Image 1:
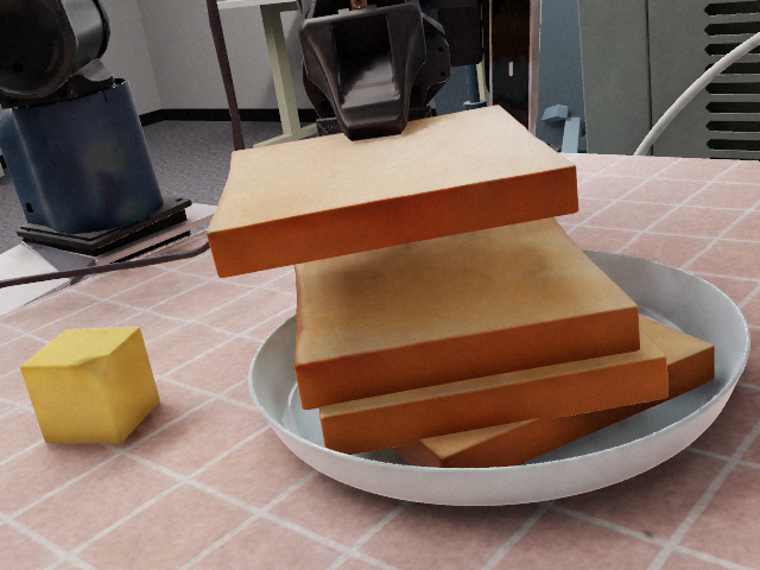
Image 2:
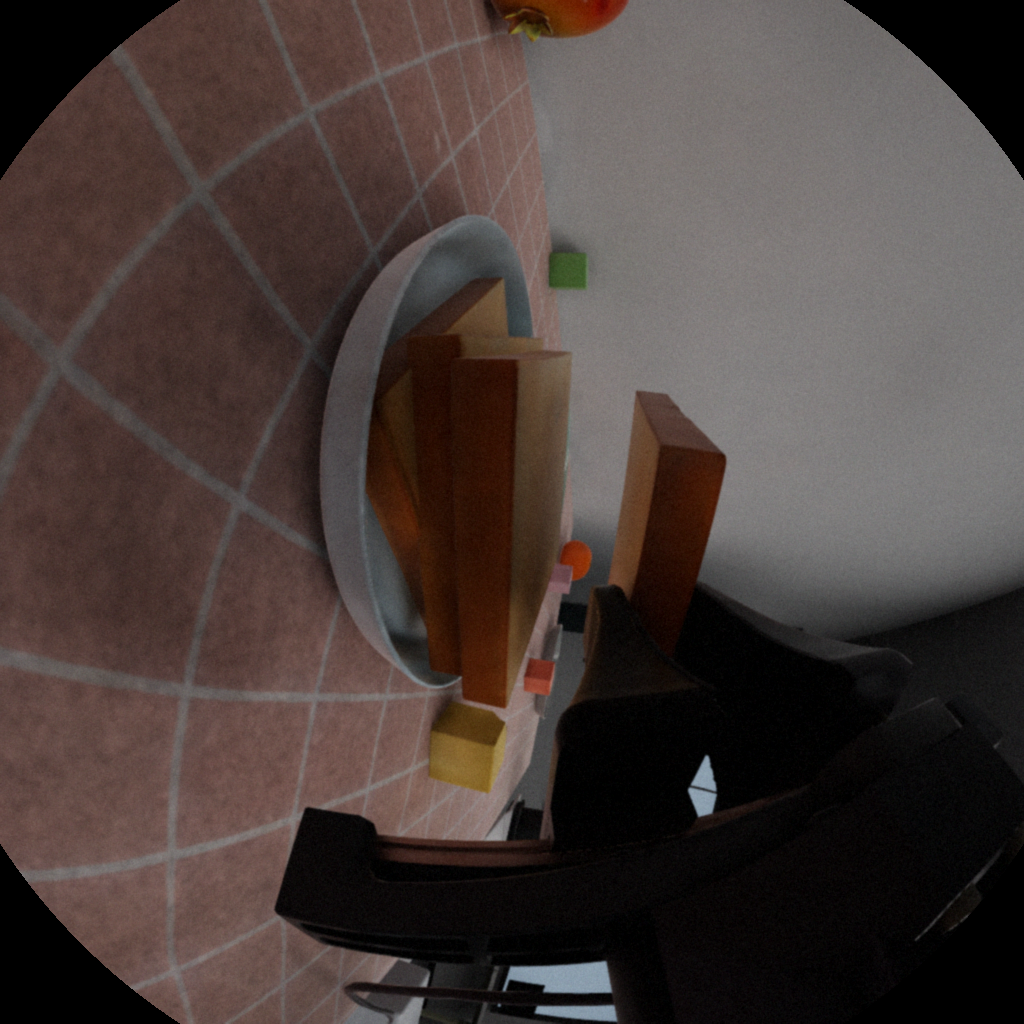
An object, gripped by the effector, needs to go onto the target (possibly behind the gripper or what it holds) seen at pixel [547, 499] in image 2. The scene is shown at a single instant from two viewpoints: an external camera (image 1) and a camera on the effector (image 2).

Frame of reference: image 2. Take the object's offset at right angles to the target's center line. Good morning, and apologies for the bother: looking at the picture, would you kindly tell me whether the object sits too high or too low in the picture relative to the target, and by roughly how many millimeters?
Too low, by 17.3 mm

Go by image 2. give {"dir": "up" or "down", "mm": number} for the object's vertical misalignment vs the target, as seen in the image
{"dir": "down", "mm": 17.3}

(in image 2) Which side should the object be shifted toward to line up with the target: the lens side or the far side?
the lens side

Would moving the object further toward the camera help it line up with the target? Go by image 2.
Yes
